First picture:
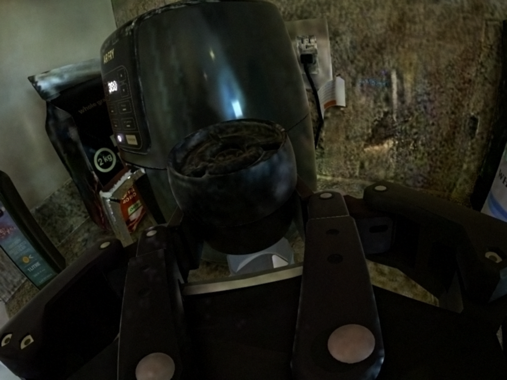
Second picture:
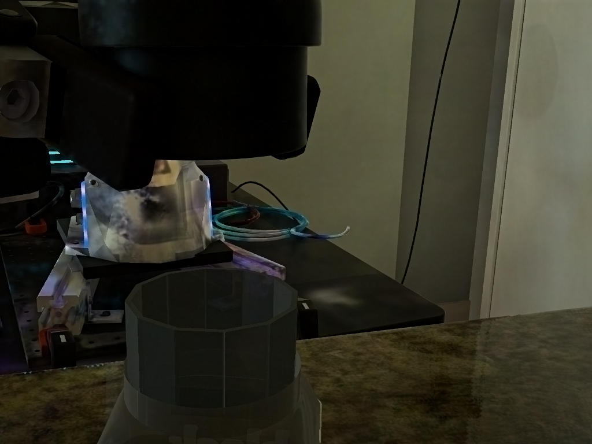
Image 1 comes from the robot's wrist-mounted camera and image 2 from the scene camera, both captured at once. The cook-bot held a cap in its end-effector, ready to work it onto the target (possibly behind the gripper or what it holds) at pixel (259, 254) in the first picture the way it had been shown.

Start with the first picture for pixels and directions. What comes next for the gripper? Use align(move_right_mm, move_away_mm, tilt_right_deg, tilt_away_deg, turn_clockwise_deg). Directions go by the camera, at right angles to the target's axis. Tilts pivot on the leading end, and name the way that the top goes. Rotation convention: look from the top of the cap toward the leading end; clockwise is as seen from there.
align(2.9, 4.9, 1, 3, 0)
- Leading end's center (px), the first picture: (245, 218)
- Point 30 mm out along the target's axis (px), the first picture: (251, 218)
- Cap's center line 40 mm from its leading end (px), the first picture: (227, 146)
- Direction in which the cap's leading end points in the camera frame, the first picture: [0.16, 0.78, 0.61]
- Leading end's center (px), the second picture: (206, 146)
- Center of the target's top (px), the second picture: (213, 296)
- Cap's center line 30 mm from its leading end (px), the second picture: (201, 11)
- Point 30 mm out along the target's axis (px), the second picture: (213, 172)
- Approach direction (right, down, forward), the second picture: [-0.03, 0.96, 0.28]
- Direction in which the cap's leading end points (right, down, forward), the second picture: [0.00, 0.97, 0.23]
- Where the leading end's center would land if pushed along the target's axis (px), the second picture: (206, 287)
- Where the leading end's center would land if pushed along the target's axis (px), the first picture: (256, 261)
